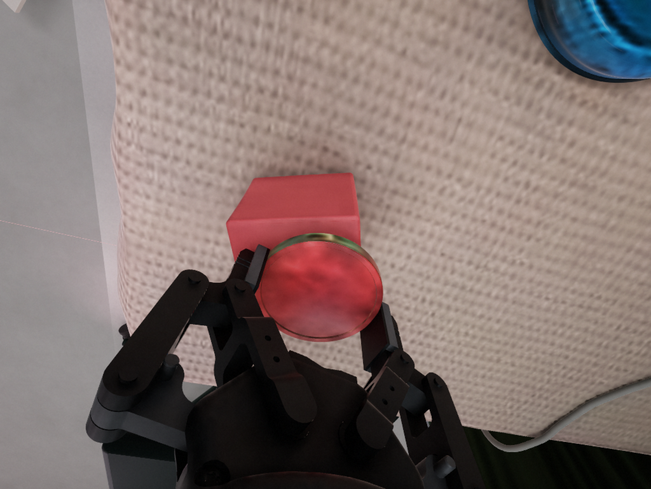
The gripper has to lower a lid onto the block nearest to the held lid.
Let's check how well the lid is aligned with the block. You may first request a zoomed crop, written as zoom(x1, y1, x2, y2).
zoom(140, 120, 470, 450)
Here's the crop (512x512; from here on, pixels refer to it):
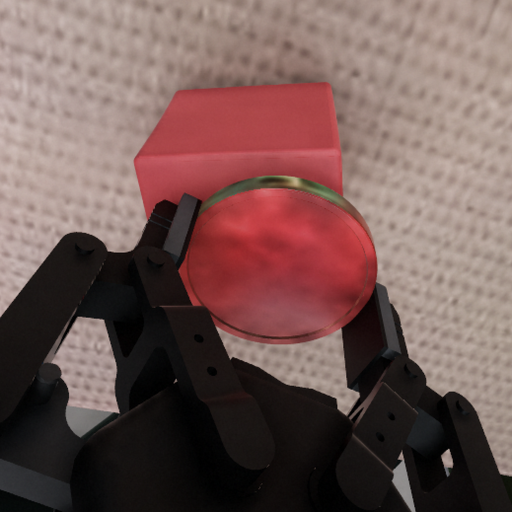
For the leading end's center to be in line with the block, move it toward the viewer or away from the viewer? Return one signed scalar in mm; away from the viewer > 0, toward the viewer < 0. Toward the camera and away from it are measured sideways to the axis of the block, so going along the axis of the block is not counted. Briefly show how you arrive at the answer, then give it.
Leading end at (278, 259), block at (247, 242)
Gap along the axis ≈ 2.3 mm
Pushed straight on, it lands at (278, 255)
Its miss has a component of 10.2 px away from the viewer
Scale that way ≈ 2.2 px/mm
Offset = 10.2 / 2.2 = 4.6 mm
So: -4.6
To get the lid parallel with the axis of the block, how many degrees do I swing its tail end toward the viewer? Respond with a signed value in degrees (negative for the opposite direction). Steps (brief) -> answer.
Leading end at (278, 259)
10 mm back along its center line: (276, 276)
If it were straight, that would be at (277, 276)
The difference has a component of 0.3 px away from the viewer
At about 2.24 px/mm, that's 0.3 / 2.24 = 0.1 mm
Its tail end leans asin(0.1 / 10) = 1° that way, so its leading end points toward the viewer
So: 1
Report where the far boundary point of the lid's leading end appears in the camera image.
(270, 329)
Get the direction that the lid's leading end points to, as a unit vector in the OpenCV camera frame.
[0.03, -0.51, 0.86]
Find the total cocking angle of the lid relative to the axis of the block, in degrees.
1 degree
